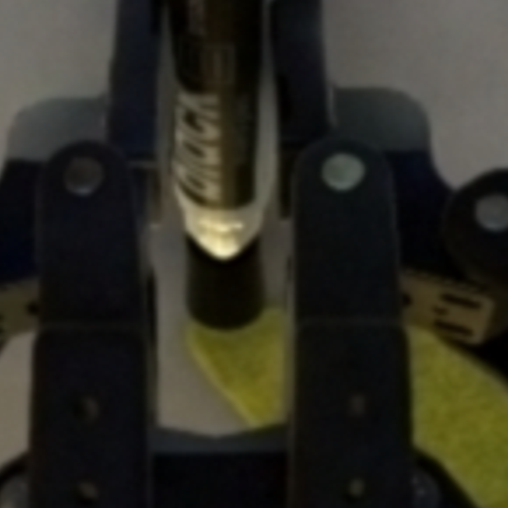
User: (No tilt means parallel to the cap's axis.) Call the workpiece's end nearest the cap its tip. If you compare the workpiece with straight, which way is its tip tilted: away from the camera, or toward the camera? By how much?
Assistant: Away from the camera, 9 degrees
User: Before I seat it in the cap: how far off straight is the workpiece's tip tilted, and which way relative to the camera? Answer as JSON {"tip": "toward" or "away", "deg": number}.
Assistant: {"tip": "away", "deg": 9}
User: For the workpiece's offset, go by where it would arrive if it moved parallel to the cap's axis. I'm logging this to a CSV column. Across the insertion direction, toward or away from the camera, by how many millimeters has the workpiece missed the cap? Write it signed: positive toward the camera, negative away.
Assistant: 4.1
